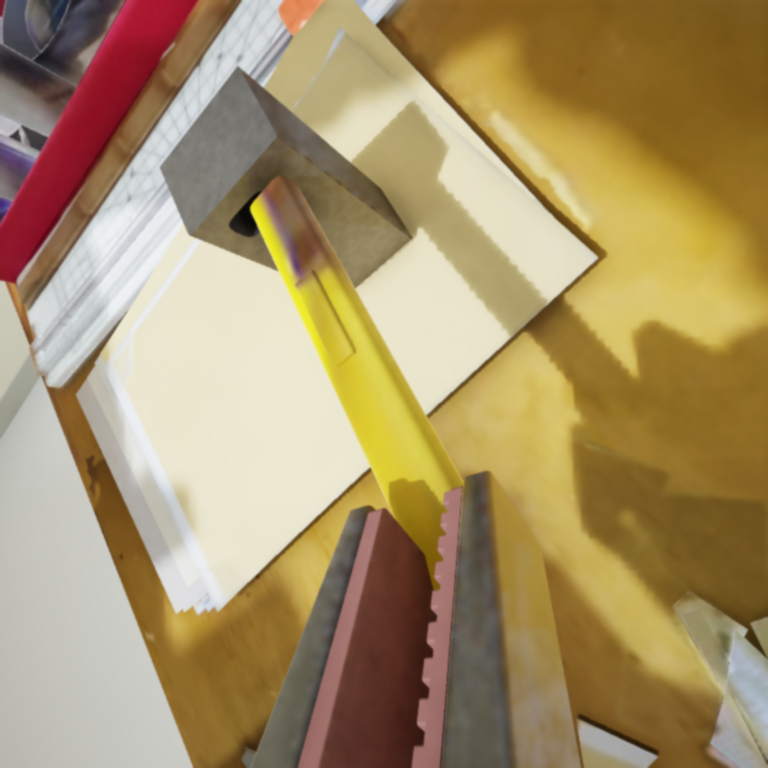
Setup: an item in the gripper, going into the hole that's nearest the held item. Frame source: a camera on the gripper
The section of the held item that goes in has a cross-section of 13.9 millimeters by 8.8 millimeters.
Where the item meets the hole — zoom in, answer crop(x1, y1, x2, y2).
crop(210, 130, 470, 390)
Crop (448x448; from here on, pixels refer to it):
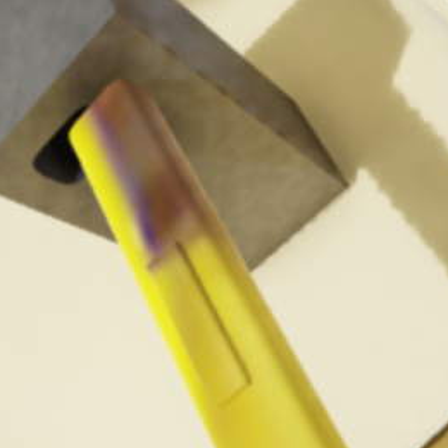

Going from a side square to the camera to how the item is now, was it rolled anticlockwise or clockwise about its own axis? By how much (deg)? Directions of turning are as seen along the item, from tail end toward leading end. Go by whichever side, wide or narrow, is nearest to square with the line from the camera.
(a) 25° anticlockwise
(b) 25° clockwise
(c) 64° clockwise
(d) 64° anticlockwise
a

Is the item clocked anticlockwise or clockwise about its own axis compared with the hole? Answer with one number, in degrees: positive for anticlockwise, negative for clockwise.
0

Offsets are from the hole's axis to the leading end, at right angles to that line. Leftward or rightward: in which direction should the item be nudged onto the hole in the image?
Leftward

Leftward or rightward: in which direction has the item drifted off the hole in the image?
Rightward

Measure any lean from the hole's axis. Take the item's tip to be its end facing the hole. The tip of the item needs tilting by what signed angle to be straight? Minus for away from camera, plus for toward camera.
+7°

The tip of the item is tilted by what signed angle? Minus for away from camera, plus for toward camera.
-7°

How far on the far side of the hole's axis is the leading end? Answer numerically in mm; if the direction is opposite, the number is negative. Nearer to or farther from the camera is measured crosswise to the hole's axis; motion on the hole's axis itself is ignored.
-5

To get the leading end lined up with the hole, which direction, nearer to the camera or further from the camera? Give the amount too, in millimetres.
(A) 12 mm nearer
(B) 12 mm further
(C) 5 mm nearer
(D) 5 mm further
D
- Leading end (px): [107, 112]
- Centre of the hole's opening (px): [79, 146]
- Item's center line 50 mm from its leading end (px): [227, 346]
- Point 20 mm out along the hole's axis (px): [125, 237]
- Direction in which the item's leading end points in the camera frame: [-0.42, -0.79, 0.44]
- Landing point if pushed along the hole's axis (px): [104, 106]
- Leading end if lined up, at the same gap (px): [82, 151]
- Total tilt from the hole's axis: 7°
